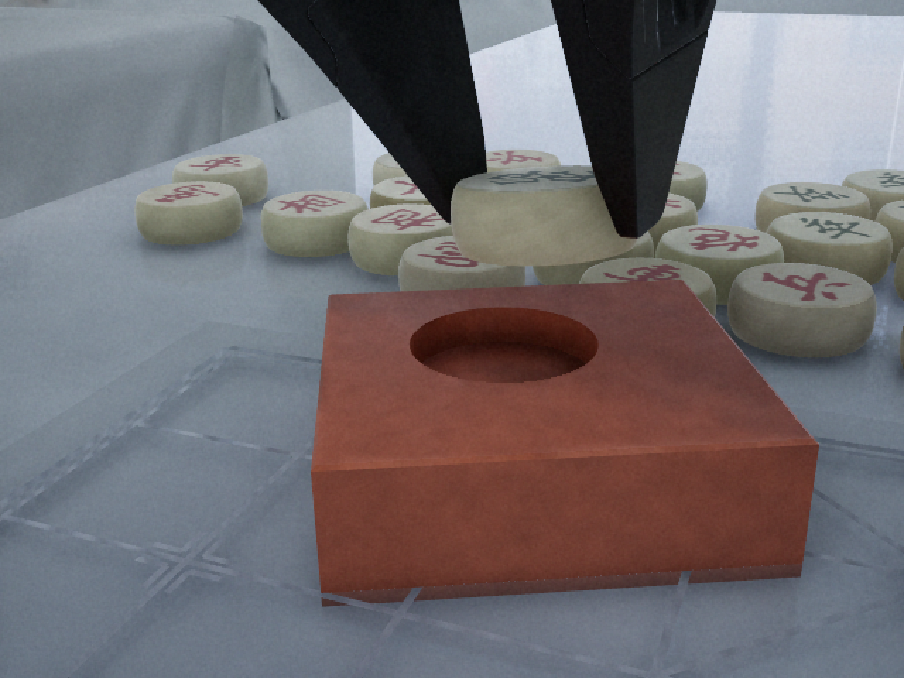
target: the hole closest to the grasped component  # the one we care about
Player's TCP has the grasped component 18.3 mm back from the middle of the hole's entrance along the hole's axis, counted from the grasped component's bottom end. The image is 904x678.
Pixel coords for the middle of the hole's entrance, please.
(503, 341)

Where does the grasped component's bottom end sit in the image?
(547, 246)

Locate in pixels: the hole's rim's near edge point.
(501, 382)

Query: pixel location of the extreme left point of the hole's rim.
(409, 340)

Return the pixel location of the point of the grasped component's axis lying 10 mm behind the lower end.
(545, 195)

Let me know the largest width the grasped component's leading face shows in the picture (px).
182 px

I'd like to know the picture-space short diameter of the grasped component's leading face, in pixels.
37 px

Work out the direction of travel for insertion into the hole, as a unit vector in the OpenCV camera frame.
[0.02, 0.92, 0.40]

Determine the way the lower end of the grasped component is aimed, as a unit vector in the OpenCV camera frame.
[0.07, 0.96, 0.28]

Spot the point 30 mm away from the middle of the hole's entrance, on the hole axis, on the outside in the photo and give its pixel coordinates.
(503, 194)

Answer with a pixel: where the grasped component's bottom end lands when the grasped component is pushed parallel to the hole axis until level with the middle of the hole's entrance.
(545, 333)

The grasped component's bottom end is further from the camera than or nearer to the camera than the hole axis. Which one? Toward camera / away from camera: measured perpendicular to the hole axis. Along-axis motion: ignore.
further

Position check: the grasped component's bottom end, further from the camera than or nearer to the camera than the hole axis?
further

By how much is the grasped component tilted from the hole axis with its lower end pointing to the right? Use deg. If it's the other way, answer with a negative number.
3

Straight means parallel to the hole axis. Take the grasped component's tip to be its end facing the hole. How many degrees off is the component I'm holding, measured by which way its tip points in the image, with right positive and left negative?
3°

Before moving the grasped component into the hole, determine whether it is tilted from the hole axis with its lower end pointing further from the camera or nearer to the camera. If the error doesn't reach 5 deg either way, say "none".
nearer
